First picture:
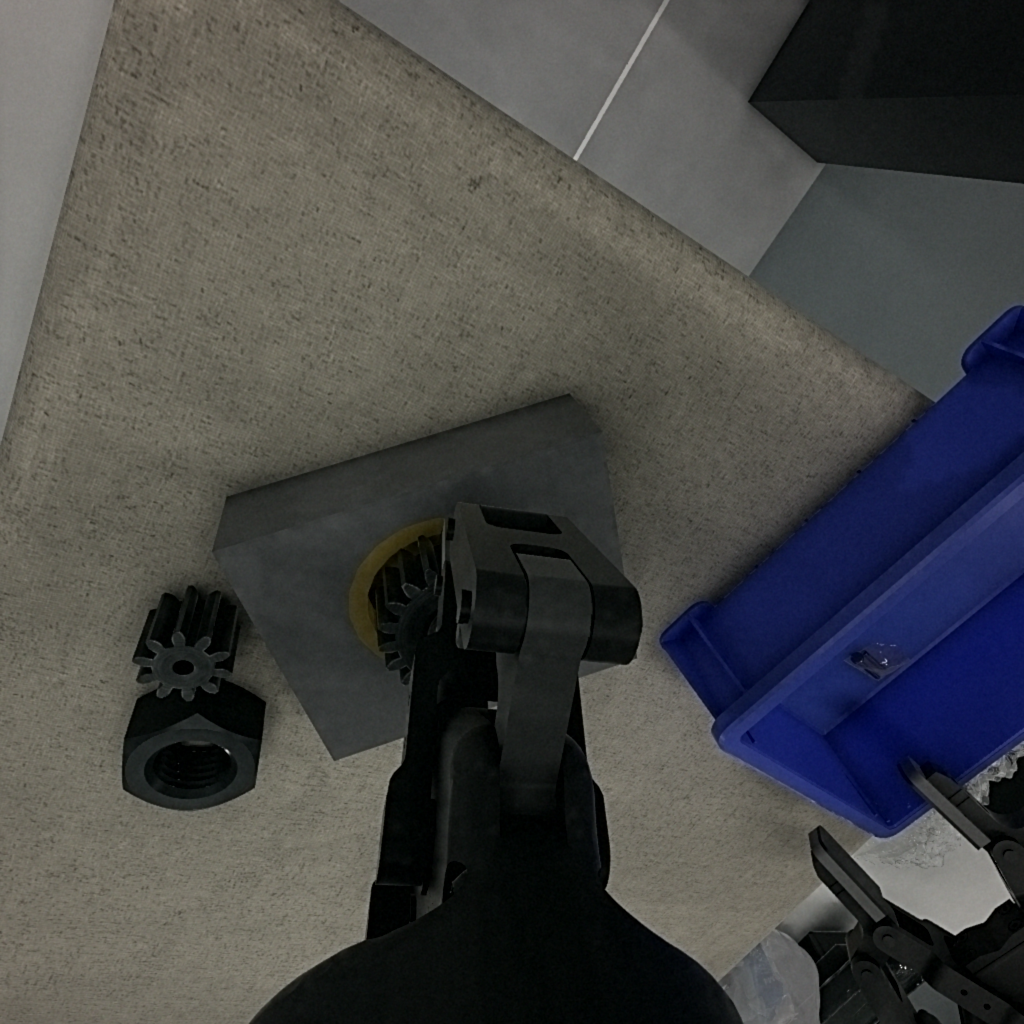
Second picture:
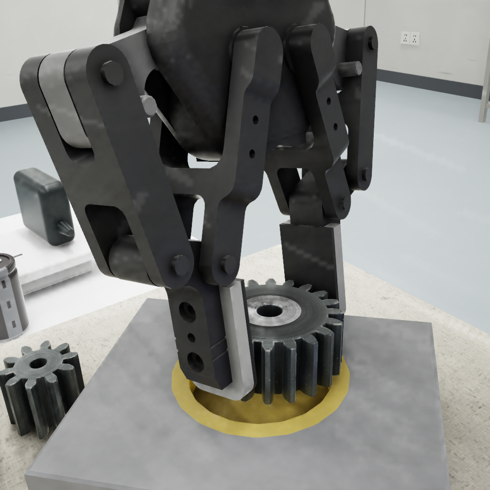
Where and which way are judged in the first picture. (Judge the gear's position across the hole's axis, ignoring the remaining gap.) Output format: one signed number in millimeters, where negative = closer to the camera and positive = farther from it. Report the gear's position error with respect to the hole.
-3

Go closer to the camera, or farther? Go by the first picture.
Farther.

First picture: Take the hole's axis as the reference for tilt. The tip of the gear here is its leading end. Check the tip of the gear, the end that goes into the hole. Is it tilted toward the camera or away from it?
Away from it

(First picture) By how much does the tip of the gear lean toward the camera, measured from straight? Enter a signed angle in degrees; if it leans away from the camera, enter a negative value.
-4°

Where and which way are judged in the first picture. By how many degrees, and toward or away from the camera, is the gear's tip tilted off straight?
4 degrees, away from the camera.

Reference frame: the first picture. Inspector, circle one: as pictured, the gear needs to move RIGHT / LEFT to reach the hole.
Left

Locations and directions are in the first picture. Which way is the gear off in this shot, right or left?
It's off to the right.

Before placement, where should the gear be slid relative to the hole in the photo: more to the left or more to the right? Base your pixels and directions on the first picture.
It should be slid more to the left.
